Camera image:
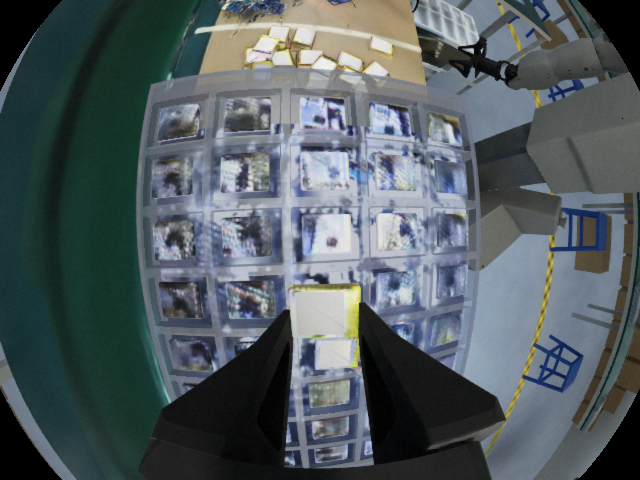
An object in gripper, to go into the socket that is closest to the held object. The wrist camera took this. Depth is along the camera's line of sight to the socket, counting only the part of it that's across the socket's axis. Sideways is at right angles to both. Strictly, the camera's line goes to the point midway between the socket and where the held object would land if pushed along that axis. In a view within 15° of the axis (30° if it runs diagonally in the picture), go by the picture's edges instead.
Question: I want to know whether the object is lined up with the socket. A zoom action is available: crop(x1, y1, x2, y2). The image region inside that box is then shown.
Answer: crop(210, 190, 410, 390)
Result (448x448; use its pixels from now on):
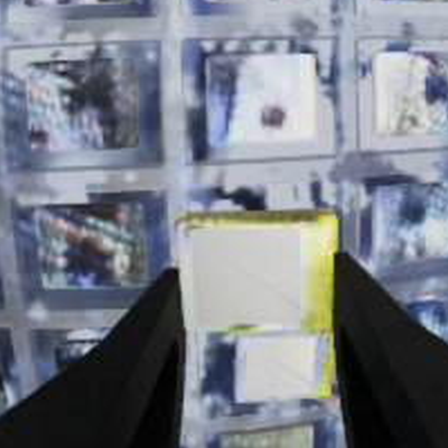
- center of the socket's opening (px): (268, 243)
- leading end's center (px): (256, 267)
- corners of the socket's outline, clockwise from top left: (186, 188), (342, 178), (342, 291), (192, 305)
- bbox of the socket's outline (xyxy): [186, 178, 342, 305]
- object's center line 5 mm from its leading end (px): (256, 278)
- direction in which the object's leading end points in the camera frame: [0.02, -0.14, 0.99]
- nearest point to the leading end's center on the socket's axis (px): (307, 302)

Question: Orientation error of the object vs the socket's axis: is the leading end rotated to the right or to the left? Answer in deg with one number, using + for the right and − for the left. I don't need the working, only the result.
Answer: 10.9

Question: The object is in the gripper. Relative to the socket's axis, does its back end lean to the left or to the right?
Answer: left

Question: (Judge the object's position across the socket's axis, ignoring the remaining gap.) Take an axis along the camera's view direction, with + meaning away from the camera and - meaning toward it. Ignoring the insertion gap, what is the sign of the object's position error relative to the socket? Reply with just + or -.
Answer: -

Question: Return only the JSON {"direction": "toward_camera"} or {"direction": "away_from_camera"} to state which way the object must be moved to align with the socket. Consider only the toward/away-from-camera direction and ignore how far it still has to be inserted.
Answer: {"direction": "away_from_camera"}

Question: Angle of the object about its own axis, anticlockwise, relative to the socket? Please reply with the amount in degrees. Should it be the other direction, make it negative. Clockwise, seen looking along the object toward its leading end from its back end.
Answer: 0.2
